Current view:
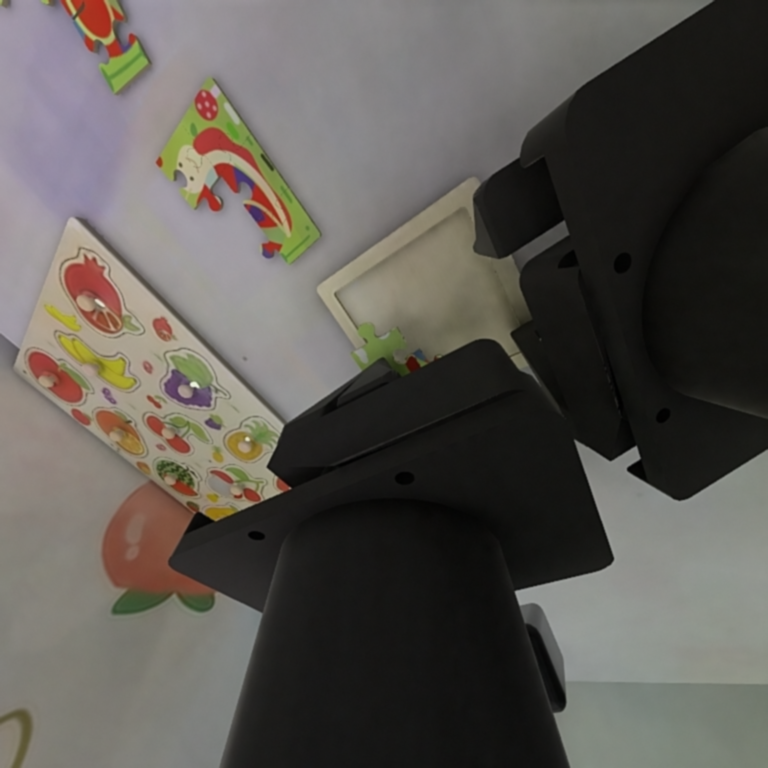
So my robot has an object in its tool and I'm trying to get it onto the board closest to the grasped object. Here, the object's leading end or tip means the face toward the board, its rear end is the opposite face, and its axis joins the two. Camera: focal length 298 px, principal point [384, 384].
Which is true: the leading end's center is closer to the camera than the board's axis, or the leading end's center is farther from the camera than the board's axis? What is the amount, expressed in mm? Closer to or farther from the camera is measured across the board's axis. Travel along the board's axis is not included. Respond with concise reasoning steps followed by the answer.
Leading end at [387, 361], board at [430, 318]
Gap along the axis ≈ 36.0 mm
Pushed straight on, it lands at [398, 337]
Its miss has a component of 28.8 px farther from the camera
Scale that way ≈ 1.52 px/mm
Offset = 28.8 / 1.52 = 18.9 mm
Answer: farther, 18.9 mm
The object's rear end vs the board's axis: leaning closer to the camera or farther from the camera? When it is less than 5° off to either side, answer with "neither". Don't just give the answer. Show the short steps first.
Leading end at [387, 361]
10 mm back along its center line: [386, 369]
If it were straight, that would be at [383, 369]
The difference has a component of 0.8 px closer to the camera
At about 1.68 px/mm, that's 0.8 / 1.68 = 0.5 mm
Its rear end leans asin(0.5 / 10) = 3° that way, so its leading end points farther from the camera
Answer: neither
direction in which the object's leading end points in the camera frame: [0.09, -0.49, 0.87]
